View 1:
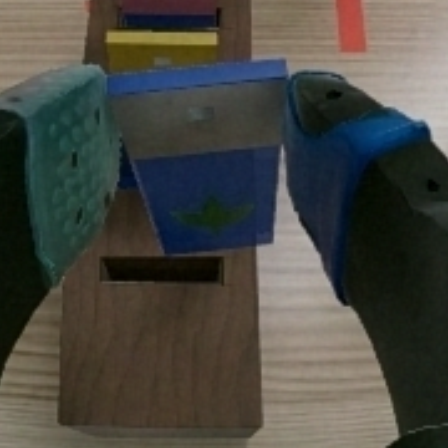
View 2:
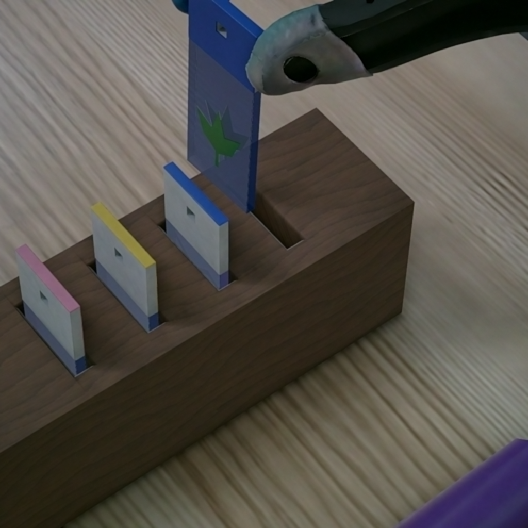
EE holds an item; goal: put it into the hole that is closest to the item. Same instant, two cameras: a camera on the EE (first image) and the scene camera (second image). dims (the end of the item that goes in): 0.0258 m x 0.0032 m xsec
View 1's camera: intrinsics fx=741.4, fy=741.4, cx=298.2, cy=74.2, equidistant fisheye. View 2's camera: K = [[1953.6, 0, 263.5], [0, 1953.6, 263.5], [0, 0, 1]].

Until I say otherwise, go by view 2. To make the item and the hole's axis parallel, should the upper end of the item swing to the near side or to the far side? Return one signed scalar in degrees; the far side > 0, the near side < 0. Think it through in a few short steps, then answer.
Leading end at x=220, y=184
50 mm back along its center line: x=224, y=71
If it were straight, that would be at x=219, y=63
The difference has a component of 7.2 px to the near side
At about 2.75 px/mm, that's 7.2 / 2.75 = 2.6 mm
Its upper end leans asin(2.6 / 50) = 3° that way, so its leading end points to the far side
=> +3
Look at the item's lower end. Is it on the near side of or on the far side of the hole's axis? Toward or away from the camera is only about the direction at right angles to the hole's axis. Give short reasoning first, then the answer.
View 2: leading end at x=220, y=184, hole at x=264, y=211
View 1: leading end at x=218, y=244, hole at x=160, y=270
Let g be the gap along the axis, d the offset away from view 2's camera, and s the offset to the right in view 2
s ≈ -12.8 mm
In view 2 it looks 7.7 mm out along the axis: 0.63 g + 0.78 d + 0.01 s = 7.7
In view 1 it looks 3.4 mm out along the axis: 0.28 g - 0.73 d - 0.62 s = 3.4
Solving: g = 3.2 mm, d = 7.4 mm
=> far side
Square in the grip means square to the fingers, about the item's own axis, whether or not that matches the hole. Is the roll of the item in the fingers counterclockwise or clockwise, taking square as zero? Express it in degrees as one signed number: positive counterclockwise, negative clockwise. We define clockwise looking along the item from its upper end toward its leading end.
+7
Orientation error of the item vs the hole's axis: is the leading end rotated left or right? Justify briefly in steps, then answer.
Leading end at x=220, y=184
50 mm back along its center line: x=224, y=71
If it were straight, that would be at x=219, y=63
The difference has a component of 5.1 px right
At about 3.76 px/mm, that's 5.1 / 3.76 = 1.4 mm
Its upper end leans asin(1.4 / 50) = 2° that way, so its leading end points left
=> left
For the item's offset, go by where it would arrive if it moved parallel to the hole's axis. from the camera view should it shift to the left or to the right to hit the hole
to the right
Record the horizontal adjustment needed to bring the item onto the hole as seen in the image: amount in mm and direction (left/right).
12.8 mm right
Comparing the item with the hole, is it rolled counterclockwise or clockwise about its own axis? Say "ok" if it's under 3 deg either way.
counterclockwise
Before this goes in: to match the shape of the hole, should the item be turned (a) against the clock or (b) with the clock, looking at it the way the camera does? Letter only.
b
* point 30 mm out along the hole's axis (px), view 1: x=151, y=229
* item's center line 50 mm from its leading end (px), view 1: x=206, y=153
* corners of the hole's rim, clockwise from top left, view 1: x=100, y=256, x=221, y=258, x=221, y=284, x=98, y=282
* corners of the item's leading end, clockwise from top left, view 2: x=186, y=160, x=194, y=154, x=255, y=208, x=246, y=214
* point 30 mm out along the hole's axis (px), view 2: x=266, y=142
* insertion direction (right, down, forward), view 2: [-0.01, 0.61, 0.79]
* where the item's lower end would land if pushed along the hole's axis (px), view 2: x=220, y=191
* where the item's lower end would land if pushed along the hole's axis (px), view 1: x=217, y=248
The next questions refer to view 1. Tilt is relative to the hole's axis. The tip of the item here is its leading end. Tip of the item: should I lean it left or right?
Left.
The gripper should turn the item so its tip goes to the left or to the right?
So the tip goes to the left.
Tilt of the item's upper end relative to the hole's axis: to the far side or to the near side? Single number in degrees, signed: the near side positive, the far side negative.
-1
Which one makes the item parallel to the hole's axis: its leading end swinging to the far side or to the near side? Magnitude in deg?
far side, 1 deg
